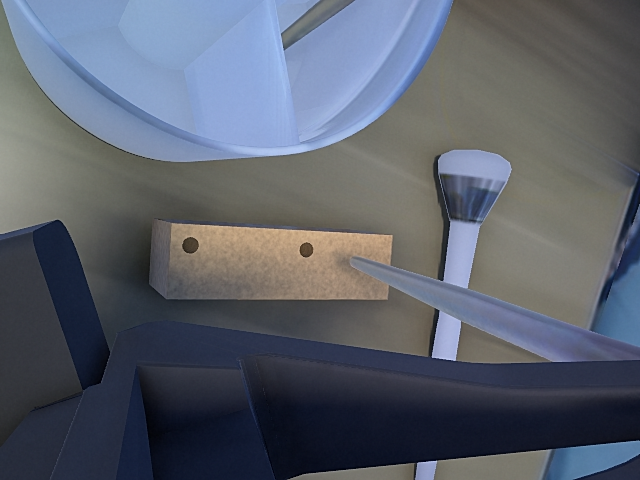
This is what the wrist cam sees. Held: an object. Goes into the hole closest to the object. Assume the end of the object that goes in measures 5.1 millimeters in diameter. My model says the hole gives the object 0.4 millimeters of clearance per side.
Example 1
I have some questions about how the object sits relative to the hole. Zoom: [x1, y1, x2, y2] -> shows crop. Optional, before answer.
[260, 190, 420, 350]
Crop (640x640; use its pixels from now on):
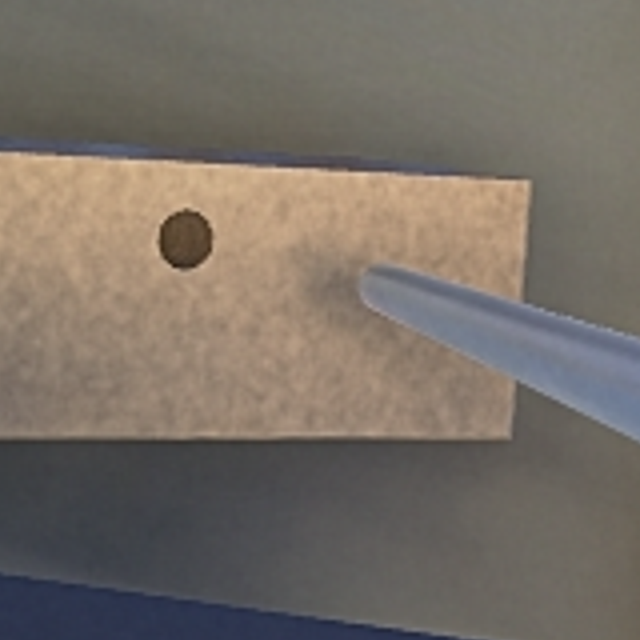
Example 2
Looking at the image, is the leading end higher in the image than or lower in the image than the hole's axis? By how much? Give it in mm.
Lower, 0.2 mm
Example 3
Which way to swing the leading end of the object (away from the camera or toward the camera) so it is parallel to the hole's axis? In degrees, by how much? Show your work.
If it were straight, the object would be seen about 29° from end-on
It's seen about 22° from end-on
Its rear end leans 29 - 22 = 7° toward the camera, so its leading end points away from the camera
So: Toward, 7°
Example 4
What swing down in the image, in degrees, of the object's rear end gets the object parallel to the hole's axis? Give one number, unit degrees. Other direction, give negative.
-3
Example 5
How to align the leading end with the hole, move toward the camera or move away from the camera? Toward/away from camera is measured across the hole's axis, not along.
Toward
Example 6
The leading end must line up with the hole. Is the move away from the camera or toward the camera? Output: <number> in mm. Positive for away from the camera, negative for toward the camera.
-3.1
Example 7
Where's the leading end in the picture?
(374, 284)
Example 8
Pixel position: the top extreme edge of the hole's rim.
(192, 210)
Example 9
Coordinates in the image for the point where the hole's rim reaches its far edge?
(213, 245)
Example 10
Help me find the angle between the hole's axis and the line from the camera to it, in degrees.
24°
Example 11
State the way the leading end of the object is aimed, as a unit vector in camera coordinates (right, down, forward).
[-0.30, -0.11, 0.95]
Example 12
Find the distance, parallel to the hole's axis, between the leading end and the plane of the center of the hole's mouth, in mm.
33.0 mm
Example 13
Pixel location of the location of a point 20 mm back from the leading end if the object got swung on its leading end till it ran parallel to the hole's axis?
(496, 311)
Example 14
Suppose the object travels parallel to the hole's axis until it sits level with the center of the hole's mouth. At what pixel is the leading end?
(214, 248)
